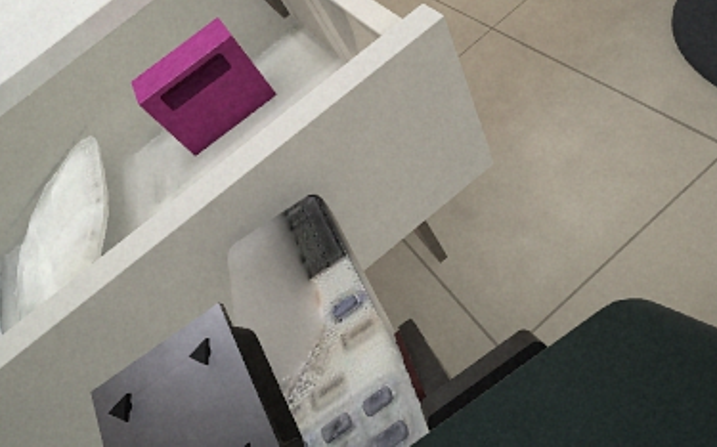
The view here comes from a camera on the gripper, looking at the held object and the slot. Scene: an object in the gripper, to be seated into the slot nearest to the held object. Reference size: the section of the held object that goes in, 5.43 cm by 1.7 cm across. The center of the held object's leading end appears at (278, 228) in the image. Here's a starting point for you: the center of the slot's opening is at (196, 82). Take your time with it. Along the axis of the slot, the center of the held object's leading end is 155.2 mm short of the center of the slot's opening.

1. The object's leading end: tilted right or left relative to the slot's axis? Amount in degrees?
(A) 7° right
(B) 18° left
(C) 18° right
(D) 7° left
A
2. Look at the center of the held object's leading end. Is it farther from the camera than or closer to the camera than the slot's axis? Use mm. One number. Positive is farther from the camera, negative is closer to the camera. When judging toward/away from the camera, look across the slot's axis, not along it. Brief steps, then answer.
Leading end at (278, 228), slot at (196, 82)
Gap along the axis ≈ 155.2 mm
Pushed straight in, it lands at (194, 71)
Its miss has a component of 10.4 px closer to the camera
Scale that way ≈ 1.1 px/mm
Offset = 10.4 / 1.1 = 9.5 mm
=> -9.5
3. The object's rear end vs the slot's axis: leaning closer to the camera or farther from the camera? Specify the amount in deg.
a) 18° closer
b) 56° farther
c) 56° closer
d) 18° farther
a
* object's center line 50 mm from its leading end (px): (302, 304)
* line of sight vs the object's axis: 37°
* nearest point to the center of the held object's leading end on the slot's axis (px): (278, 241)
